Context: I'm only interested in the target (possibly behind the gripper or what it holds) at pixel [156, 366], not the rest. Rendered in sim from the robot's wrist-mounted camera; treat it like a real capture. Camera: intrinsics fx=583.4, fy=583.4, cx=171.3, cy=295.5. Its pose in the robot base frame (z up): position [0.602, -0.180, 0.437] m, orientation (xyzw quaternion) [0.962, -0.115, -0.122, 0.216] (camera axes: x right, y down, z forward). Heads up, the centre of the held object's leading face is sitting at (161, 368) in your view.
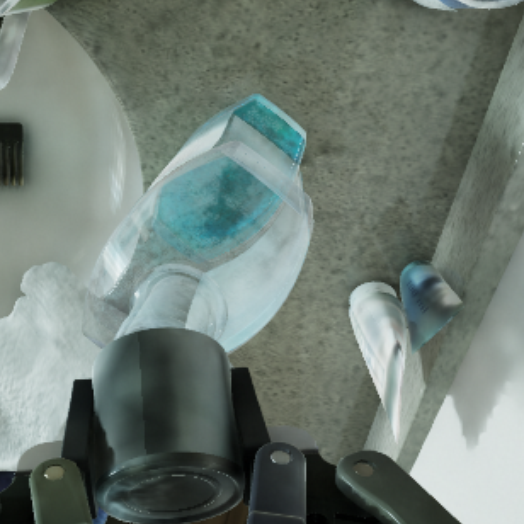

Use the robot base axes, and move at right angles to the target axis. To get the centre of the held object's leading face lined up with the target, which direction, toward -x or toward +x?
-x

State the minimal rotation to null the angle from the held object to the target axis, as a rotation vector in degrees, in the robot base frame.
[-24, -8, 0]

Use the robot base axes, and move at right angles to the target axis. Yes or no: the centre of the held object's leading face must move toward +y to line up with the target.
No

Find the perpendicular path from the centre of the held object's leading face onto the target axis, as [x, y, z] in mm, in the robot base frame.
[-10.6, -12.9, 0.0]

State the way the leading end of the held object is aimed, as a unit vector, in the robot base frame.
[-0.14, 0.41, -0.90]

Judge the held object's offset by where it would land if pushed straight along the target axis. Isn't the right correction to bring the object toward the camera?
No

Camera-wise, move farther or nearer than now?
Farther

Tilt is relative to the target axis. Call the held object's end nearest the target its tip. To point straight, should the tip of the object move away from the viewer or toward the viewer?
away

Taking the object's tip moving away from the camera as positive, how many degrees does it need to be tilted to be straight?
16°

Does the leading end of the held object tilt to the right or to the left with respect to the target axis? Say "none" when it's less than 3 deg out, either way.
Left

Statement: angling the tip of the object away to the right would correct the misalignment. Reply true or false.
true

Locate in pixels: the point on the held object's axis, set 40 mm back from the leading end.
(171, 490)

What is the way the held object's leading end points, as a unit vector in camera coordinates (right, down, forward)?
[-0.08, -0.74, 0.67]

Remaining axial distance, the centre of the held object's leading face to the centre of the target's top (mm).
23.2 mm

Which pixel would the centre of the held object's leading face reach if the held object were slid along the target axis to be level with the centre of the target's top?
(174, 331)
